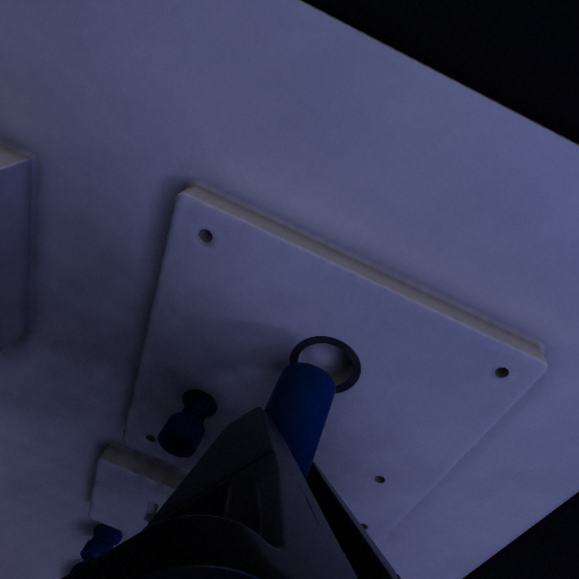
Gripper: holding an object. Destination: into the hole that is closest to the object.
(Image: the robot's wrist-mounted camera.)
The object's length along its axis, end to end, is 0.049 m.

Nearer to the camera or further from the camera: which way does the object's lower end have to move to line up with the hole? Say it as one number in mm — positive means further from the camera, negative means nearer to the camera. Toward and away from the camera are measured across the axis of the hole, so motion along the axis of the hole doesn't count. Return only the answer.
+2.4

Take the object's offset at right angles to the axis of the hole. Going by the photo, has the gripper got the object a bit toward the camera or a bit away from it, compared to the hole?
A bit toward the camera, 2.4 mm.

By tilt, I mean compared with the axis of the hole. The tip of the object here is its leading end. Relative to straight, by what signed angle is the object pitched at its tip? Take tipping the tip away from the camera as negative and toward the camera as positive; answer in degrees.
+8.4°

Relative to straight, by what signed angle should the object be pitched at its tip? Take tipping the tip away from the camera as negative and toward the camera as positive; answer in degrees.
-8.4°

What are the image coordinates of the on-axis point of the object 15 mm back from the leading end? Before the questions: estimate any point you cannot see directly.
[291, 424]

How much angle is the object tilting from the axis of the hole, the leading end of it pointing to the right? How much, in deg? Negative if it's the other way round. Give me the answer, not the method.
+3.7

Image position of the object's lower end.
[308, 382]

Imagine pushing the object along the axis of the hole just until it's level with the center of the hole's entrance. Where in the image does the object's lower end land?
[316, 357]

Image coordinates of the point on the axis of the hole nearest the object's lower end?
[317, 391]

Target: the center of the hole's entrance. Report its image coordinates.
[324, 366]

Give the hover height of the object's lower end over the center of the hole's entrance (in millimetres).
11.8
